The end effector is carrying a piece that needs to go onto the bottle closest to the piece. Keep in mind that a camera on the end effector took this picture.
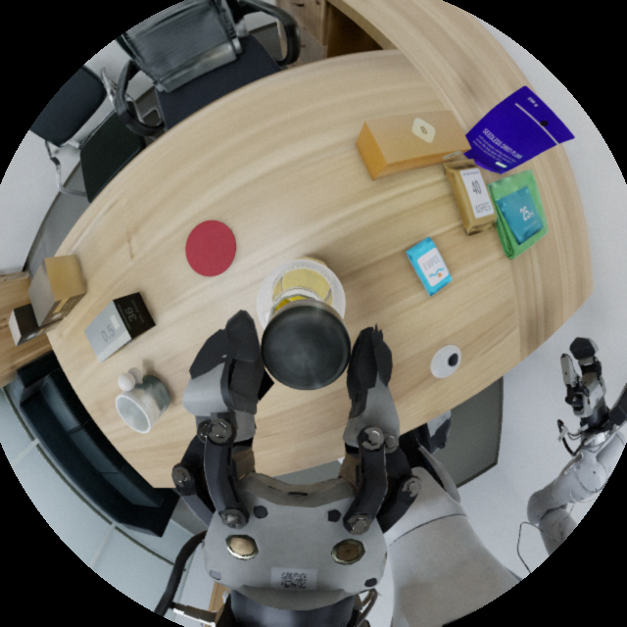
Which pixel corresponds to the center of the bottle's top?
(297, 323)
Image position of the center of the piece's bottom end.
(306, 338)
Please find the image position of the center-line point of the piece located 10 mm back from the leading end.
(306, 346)
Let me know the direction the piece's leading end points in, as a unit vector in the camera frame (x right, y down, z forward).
[0.01, -0.26, 0.97]
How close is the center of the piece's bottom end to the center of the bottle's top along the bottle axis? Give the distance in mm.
18 mm
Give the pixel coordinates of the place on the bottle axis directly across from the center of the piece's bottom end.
(295, 334)
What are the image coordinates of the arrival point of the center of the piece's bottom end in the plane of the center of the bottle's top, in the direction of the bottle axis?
(307, 327)
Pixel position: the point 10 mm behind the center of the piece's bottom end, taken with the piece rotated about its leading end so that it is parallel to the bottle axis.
(306, 345)
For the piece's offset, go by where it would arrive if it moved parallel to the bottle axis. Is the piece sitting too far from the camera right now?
Yes
